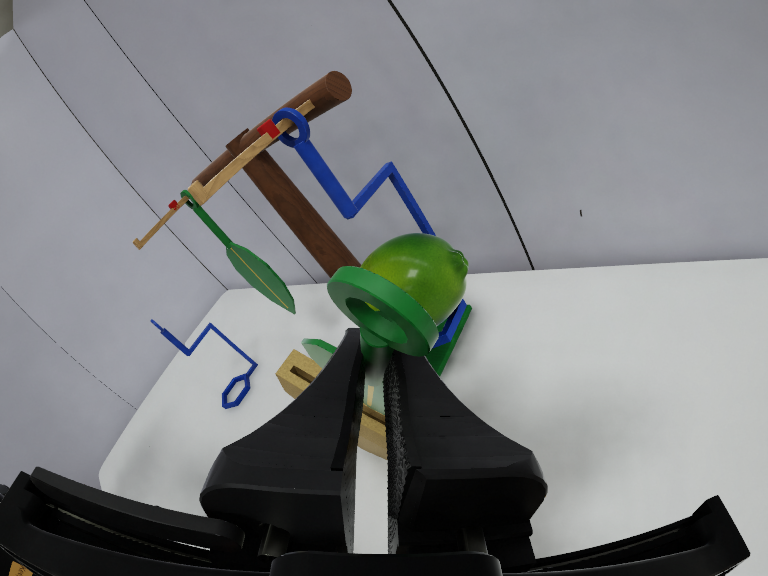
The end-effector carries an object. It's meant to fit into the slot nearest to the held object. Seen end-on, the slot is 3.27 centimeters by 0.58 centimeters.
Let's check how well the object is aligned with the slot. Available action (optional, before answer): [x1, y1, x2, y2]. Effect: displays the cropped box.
[280, 290, 480, 490]
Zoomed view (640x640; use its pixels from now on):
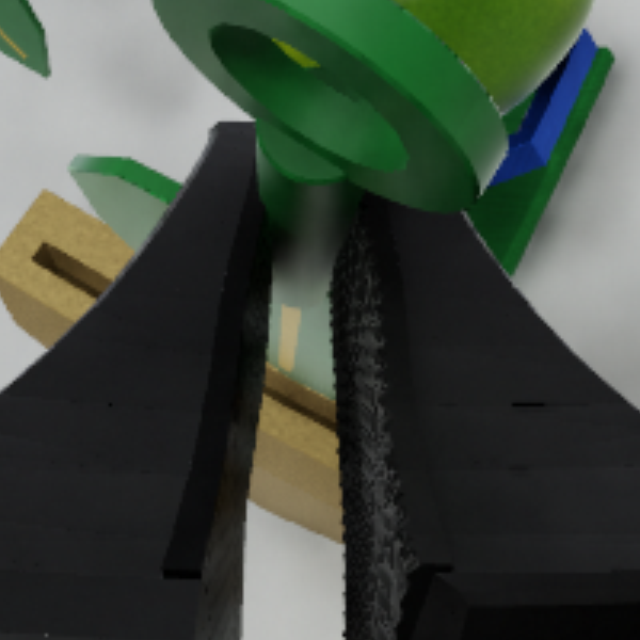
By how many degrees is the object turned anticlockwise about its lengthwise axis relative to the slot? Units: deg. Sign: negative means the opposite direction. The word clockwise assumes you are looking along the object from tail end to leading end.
-4
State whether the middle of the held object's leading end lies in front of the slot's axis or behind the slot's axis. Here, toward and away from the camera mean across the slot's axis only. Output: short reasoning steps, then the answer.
Leading end at [289, 369], slot at [287, 392]
Gap along the axis ≈ 8.3 mm
Pushed straight in, it lands at [288, 381]
Its miss has a component of 11.1 px away from the viewer
Scale that way ≈ 4.43 px/mm
Offset = 11.1 / 4.43 = 2.5 mm
=> behind
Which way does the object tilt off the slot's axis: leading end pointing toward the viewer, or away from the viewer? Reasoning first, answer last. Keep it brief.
If it were straight, the object would be seen about 18° from end-on
It's seen about 6° from end-on
Its tail end leans 18 - 6 = 12° toward the viewer, so its leading end points away from the viewer
=> away
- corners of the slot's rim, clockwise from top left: [227, 345], [361, 417], [348, 439], [214, 367]
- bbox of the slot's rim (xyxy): [214, 345, 361, 439]
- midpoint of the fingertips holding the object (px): [307, 193]
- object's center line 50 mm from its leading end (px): [292, 338]
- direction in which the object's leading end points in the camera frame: [-0.05, 0.40, 0.91]
